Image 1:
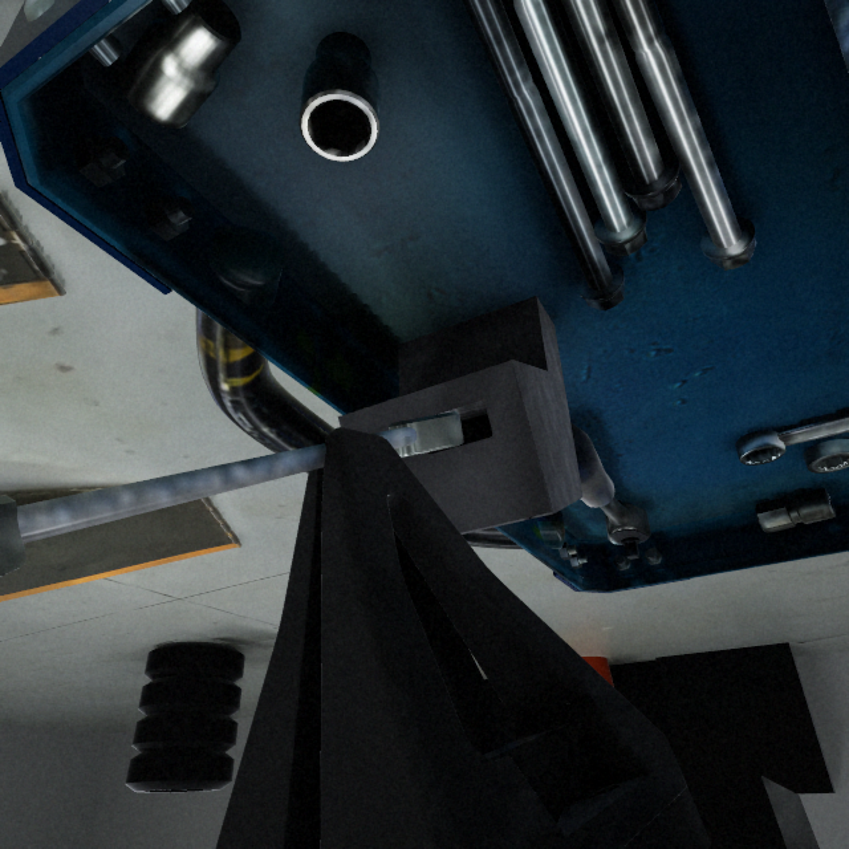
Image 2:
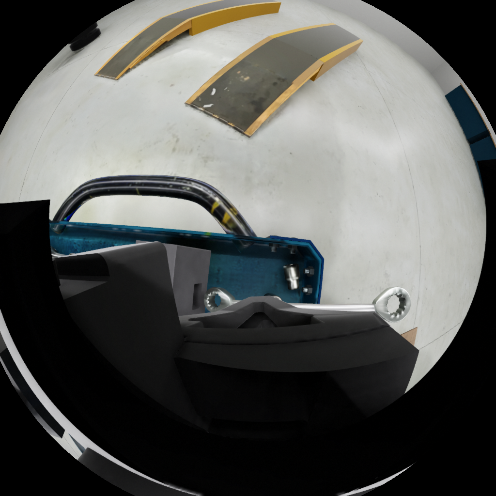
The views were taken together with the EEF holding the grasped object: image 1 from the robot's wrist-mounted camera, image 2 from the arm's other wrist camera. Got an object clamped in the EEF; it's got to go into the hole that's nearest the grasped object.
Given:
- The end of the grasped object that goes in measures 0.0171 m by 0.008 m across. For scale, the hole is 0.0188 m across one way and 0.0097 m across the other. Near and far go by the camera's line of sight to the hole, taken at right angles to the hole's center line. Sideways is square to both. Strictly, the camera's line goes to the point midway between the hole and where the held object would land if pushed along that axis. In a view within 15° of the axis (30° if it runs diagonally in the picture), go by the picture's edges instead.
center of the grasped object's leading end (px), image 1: (443, 429)
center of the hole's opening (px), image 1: (455, 427)
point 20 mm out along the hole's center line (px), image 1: (424, 428)
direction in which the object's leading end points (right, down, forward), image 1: [0.49, -0.10, 0.86]
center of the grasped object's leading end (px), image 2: (206, 298)
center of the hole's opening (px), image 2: (197, 296)
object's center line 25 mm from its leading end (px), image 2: (239, 302)
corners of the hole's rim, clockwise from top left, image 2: (194, 284), (202, 283), (199, 307), (192, 310)
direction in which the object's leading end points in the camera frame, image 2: [-0.92, 0.04, 0.40]
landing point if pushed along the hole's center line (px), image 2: (196, 296)
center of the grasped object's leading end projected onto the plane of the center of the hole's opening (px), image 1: (455, 429)

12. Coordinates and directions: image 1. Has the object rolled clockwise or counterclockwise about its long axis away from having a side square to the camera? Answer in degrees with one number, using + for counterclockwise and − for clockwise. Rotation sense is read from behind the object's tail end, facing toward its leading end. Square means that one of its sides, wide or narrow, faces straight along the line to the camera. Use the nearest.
-3.1

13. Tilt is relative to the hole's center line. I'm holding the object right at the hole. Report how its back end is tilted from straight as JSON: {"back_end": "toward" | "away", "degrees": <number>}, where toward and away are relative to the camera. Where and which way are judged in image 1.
{"back_end": "away", "degrees": 6.2}

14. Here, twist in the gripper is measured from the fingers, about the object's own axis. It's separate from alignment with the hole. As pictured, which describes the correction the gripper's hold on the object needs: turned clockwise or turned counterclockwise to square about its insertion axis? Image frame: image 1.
It needs to be turned counterclockwise.

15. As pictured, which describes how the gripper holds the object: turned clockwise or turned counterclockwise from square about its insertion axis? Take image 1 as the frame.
It's held turned clockwise from square.

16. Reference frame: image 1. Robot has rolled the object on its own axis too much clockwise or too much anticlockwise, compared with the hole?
clockwise

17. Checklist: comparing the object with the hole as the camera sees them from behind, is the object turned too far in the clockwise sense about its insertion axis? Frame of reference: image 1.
Yes

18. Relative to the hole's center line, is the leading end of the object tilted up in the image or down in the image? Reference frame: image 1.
up

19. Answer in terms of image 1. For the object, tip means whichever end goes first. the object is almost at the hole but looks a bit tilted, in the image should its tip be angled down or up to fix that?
its tip should be angled down.
